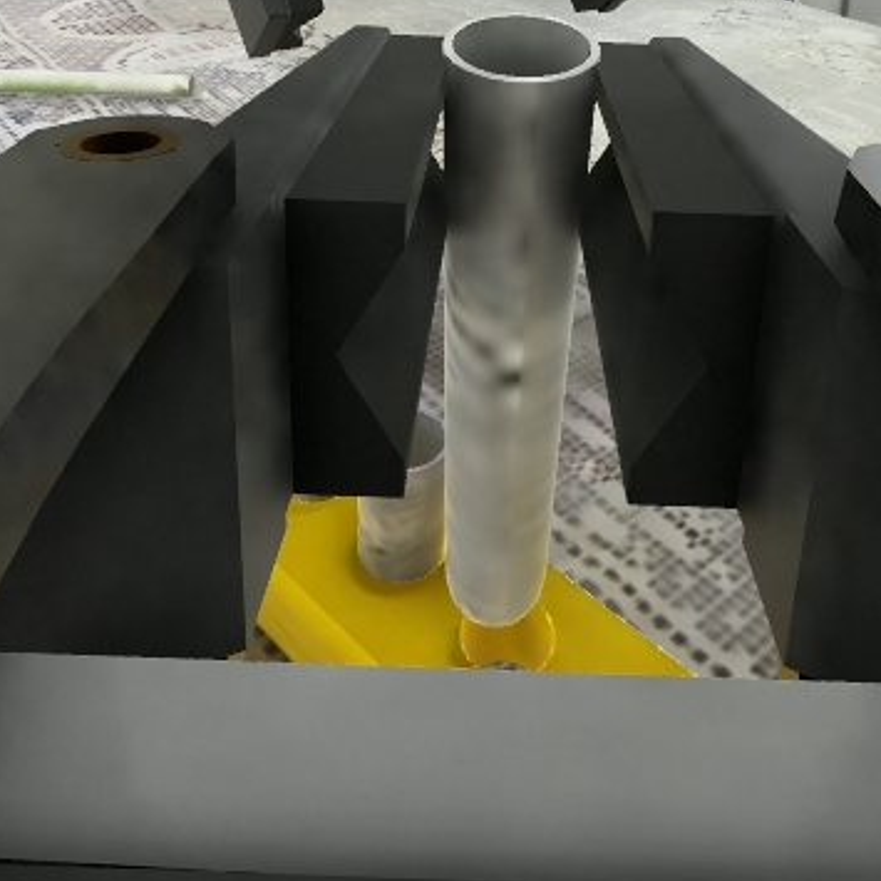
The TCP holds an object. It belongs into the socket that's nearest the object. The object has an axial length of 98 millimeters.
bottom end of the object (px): (494, 591)
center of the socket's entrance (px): (507, 633)
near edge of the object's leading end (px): (491, 632)
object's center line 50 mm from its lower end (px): (505, 367)
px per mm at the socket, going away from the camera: 5.1

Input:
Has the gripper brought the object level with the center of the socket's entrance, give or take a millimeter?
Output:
no
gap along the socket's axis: 17.8 mm
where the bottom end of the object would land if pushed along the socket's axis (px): (489, 668)

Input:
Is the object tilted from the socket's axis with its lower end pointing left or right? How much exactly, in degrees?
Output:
right, 0.3°

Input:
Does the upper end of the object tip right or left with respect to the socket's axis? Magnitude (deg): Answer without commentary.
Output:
left, 0.3°

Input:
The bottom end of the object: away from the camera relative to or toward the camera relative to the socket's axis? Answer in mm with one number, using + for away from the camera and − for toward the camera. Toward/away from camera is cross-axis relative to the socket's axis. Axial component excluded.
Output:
-6.8

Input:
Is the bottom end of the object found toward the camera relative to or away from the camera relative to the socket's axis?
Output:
toward

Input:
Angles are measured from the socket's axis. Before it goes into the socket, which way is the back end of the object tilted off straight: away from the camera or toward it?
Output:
The back end is tilted 8.0° toward the camera.

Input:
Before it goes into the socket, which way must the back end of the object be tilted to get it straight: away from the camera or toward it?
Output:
The back end must be tilted 8.0° away from the camera.
